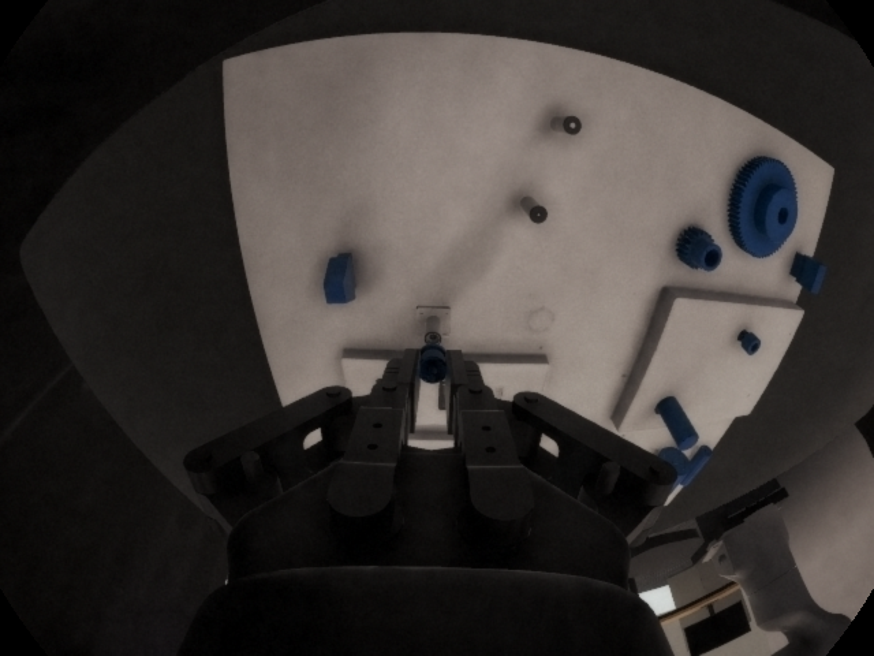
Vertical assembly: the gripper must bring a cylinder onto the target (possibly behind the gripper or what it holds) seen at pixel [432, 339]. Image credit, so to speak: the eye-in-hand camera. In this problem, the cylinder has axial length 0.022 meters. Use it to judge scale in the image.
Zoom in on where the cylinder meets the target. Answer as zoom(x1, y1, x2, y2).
zoom(360, 300, 500, 440)
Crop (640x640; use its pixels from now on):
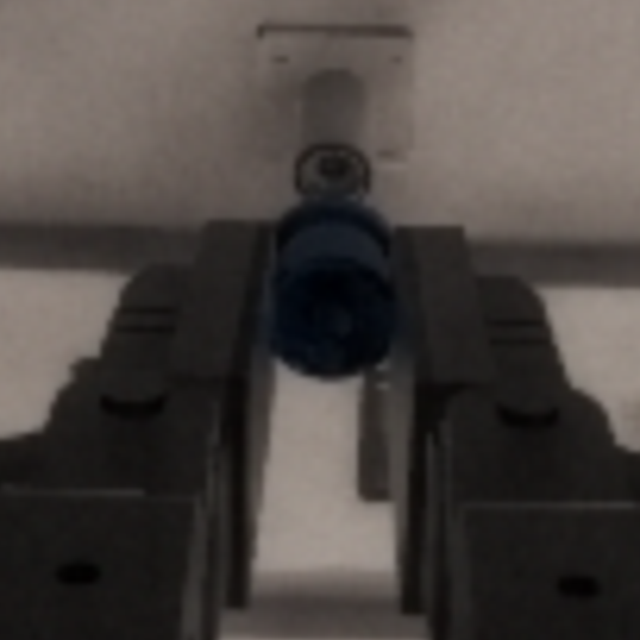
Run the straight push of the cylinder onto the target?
Not yet. Tilt the cylinder's tail end 14° away from the viewer, pivoting on its leading end. Shift the cylinder 5.7 mm toward the viewer. Then guide it straight on.
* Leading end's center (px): (331, 258)
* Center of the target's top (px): (332, 178)
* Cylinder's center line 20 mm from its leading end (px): (329, 343)
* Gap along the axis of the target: 6.3 mm
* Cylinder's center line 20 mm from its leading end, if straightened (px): (328, 385)
